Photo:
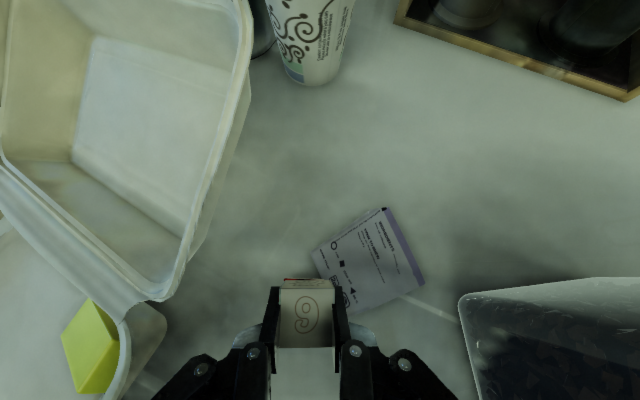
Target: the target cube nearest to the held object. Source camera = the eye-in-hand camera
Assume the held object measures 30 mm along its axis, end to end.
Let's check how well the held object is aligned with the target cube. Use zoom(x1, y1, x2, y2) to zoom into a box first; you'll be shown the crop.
zoom(250, 260, 350, 360)
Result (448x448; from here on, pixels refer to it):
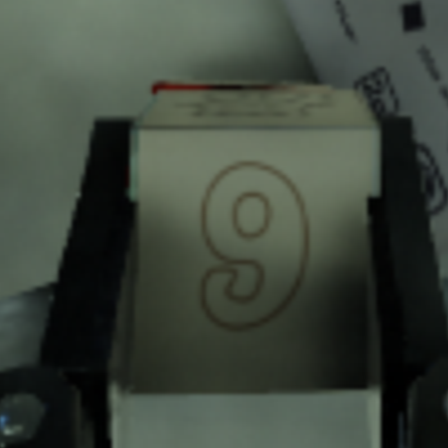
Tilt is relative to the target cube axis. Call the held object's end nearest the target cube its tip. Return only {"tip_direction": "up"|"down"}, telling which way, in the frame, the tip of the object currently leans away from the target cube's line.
{"tip_direction": "up"}
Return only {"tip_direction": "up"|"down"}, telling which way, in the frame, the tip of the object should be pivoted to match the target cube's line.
{"tip_direction": "down"}
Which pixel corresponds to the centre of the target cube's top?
[239, 188]
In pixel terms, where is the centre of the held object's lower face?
[257, 196]
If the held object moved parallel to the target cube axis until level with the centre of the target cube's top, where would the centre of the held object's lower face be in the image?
[258, 190]
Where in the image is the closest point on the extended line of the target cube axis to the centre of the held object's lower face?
[237, 193]
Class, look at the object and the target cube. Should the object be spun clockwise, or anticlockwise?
clockwise
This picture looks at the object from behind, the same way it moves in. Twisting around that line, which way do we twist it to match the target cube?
Clockwise.
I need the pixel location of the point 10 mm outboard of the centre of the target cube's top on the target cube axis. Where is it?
[236, 196]
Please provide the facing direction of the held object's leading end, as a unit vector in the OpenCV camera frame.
[-0.04, 0.19, 0.98]
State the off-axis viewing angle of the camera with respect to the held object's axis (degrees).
13 degrees
